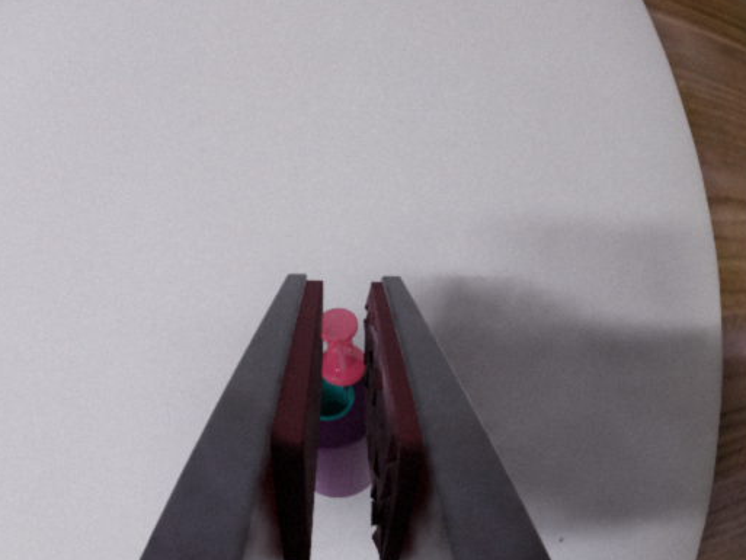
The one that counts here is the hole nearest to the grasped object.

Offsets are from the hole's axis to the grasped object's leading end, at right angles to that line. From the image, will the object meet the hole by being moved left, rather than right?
Yes
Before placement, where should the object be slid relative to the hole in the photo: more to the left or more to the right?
It should be slid more to the left.
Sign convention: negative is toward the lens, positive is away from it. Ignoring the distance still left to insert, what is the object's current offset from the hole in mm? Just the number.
-0.8
